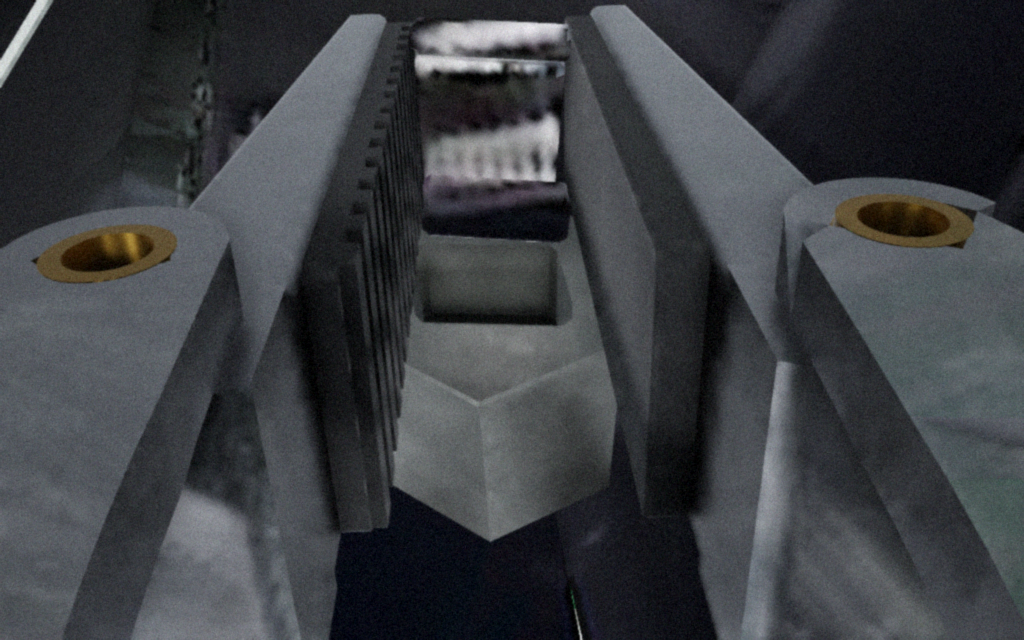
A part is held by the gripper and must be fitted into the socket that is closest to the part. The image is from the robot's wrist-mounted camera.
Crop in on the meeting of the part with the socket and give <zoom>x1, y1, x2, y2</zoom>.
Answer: <zoom>290, 0, 720, 430</zoom>
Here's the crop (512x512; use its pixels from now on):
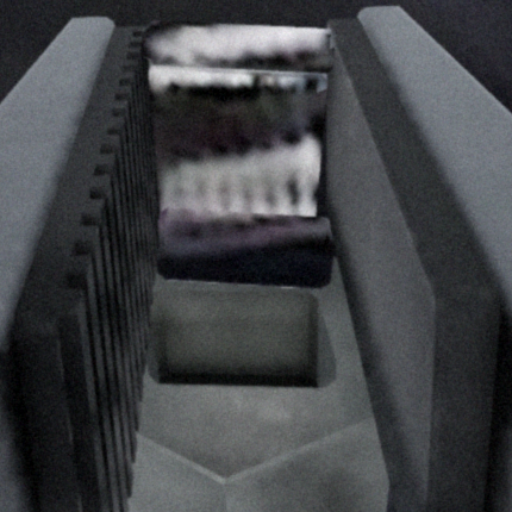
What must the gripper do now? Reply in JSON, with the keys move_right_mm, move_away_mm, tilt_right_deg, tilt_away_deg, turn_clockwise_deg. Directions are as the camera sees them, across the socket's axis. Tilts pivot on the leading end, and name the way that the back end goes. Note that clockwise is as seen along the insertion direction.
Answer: {"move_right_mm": -0.6, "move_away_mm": 0.1, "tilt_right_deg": -4, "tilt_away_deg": -2, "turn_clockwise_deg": 0}
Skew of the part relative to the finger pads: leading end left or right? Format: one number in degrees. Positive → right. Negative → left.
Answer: -3
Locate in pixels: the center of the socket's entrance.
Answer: (238, 336)
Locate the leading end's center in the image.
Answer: (239, 259)
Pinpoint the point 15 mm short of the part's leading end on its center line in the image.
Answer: (243, 142)
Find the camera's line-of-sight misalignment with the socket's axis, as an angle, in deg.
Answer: 44
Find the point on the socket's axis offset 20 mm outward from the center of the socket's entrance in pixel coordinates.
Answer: (230, 203)
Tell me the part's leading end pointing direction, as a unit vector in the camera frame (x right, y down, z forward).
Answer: [-0.04, 0.69, 0.72]
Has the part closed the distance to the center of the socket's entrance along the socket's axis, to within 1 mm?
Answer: No
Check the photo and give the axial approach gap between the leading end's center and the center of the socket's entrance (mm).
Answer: 12.3
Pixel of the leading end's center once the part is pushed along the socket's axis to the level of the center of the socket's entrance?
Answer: (243, 337)
